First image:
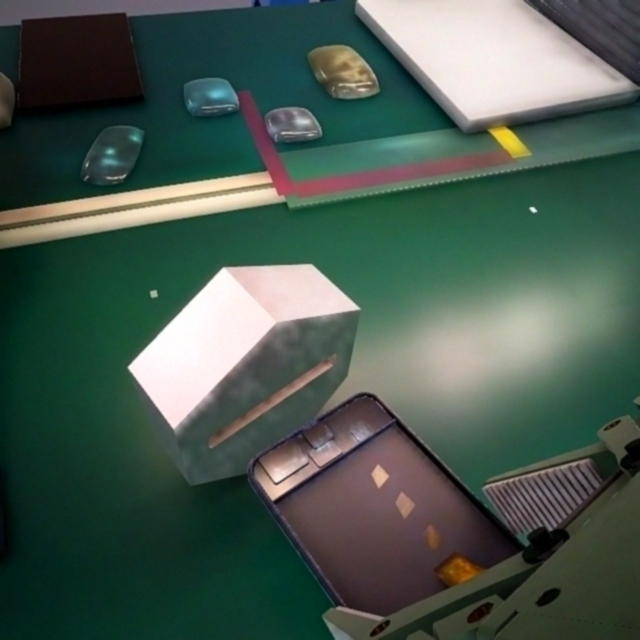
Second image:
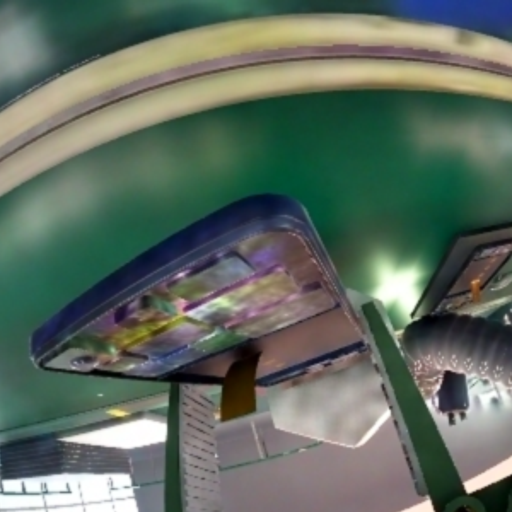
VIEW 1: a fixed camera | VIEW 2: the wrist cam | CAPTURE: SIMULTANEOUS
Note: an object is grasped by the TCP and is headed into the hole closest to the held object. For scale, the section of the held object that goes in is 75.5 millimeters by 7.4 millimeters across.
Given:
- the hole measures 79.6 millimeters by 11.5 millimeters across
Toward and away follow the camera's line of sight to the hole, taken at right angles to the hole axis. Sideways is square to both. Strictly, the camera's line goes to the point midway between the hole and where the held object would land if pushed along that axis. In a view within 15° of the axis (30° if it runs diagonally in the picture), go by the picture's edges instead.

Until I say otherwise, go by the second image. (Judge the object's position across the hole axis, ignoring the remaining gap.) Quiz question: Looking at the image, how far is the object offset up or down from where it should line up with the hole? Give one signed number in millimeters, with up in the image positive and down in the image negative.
-3 mm
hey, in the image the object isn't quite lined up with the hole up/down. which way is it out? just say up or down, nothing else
down
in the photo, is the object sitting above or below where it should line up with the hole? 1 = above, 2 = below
2
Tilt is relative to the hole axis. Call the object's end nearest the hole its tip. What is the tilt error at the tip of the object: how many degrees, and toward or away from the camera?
7.7° away from the camera
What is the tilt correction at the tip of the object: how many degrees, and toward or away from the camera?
7.7° toward the camera
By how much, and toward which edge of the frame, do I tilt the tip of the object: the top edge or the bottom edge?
1.7° toward the bottom edge
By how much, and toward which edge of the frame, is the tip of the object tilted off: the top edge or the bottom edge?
1.7° toward the top edge
